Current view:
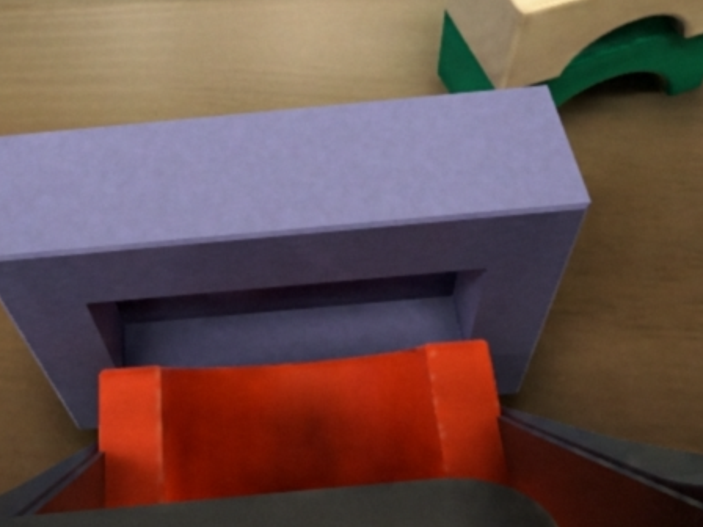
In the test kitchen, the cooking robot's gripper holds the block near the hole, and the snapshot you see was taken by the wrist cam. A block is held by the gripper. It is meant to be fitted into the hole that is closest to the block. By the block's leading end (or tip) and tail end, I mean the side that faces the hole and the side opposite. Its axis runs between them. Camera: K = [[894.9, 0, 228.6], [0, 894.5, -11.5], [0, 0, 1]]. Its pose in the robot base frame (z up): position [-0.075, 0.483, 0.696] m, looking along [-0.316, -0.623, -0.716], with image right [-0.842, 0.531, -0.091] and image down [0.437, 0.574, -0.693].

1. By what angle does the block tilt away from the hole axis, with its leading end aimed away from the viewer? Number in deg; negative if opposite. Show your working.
If it were straight, the block would be seen about 69° from end-on
It's seen about 86° from end-on
Its tail end leans 86 - 69 = 17° away from the viewer, so its leading end points toward the viewer
Answer: -17
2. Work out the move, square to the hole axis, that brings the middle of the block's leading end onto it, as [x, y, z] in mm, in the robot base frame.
[-0.2, 0.1, -2.1]
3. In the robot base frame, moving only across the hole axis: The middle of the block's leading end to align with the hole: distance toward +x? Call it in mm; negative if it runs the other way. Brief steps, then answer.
Move to the right ≈ 0.2 mm, along [-0.87, 0.49, 0.00]
Move away from the viewer ≈ 2.1 mm, along [0.00, 0.00, -1.00]
x: 0.2 × -0.87 + 2.1 × 0.0 = -0.2 mm
Answer: -0.2
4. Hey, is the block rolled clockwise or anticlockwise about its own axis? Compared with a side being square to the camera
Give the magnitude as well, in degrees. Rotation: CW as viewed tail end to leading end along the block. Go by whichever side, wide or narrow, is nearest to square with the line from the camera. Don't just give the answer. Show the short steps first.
Across its leading end, its midline runs from (114, 373) to (469, 347)
Square to the camera, that would run from (114, 374) to (470, 347)
So it's rolled about 1° clockwise
Answer: Clockwise, 1 degree
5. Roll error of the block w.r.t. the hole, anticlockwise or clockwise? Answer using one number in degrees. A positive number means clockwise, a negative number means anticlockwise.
+1
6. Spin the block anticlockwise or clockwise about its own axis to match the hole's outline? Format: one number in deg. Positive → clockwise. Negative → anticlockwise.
-1
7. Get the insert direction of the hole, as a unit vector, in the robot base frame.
[-0.49, -0.87, 0.00]
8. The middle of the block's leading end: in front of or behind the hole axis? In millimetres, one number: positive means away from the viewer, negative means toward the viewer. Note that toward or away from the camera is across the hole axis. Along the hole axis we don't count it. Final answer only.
-2.1
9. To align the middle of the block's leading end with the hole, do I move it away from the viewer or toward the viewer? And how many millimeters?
Away, 2.1 mm
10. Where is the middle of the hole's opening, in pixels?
(289, 330)
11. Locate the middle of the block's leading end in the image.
(291, 360)
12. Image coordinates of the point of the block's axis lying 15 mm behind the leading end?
(300, 462)
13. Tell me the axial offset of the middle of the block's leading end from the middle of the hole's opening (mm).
6.0 mm
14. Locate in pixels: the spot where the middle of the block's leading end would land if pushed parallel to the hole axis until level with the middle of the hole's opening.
(287, 325)
